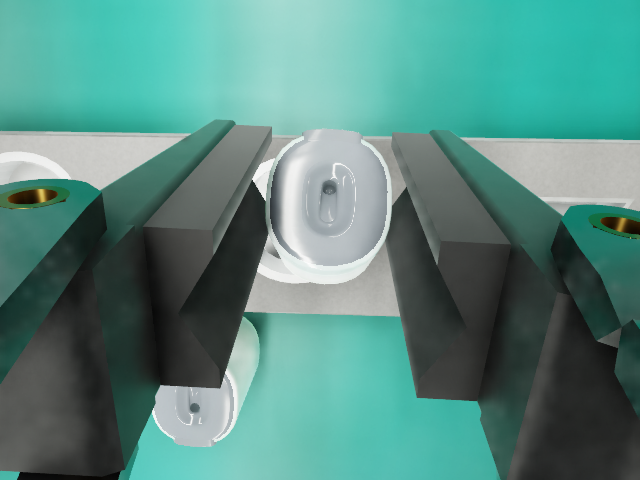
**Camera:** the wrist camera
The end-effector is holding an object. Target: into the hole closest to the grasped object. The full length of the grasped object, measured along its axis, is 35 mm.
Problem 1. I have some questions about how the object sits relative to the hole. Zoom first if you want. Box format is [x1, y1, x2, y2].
[190, 130, 470, 410]
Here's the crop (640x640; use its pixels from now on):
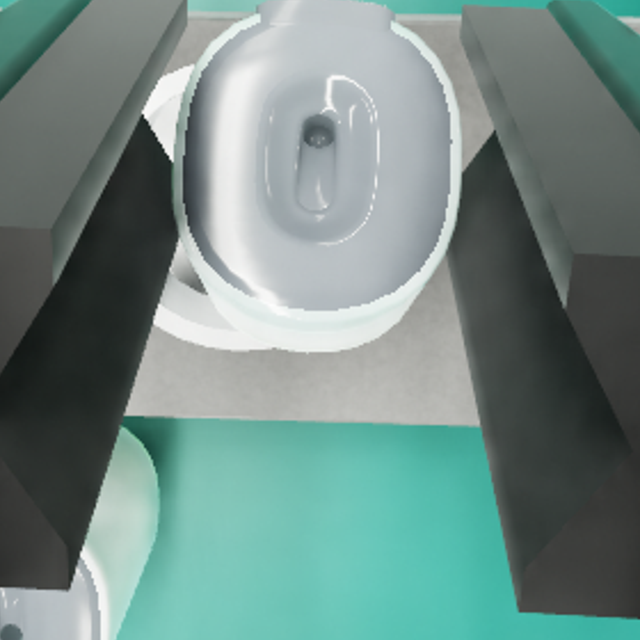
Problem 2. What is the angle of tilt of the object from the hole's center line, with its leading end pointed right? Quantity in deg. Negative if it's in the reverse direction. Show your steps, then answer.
Leading end at (313, 226)
30 mm back along its center line: (316, 170)
If it were straight, that would be at (302, 292)
The difference has a component of 13.4 px right
At about 10.75 px/mm, that's 13.4 / 10.75 = 1.2 mm
Its tail end leans asin(1.2 / 30) = 2° that way, so its leading end points left
Final answer: -2
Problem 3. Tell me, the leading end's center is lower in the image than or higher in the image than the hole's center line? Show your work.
Leading end at (313, 226), hole at (238, 209)
Gap along the axis ≈ 5.7 mm
Pushed straight in, it lands at (314, 216)
Its miss has a component of 6.5 px down in the image
Scale that way ≈ 7.95 px/mm
Offset = 6.5 / 7.95 = 0.8 mm
Final answer: Lower
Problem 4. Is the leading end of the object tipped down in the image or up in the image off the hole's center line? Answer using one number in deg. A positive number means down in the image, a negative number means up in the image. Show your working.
Leading end at (313, 226)
30 mm back along its center line: (316, 170)
If it were straight, that would be at (302, 292)
The difference has a component of 117.1 px up in the image
At about 10.52 px/mm, that's 117.1 / 10.52 = 11.1 mm
Its tail end leans asin(11.1 / 30) = 22° that way, so its leading end points down in the image
Final answer: 22
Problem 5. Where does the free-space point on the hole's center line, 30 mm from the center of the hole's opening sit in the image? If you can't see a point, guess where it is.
(209, 267)
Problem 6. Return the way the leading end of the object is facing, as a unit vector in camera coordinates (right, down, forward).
[0.00, 0.15, 0.99]
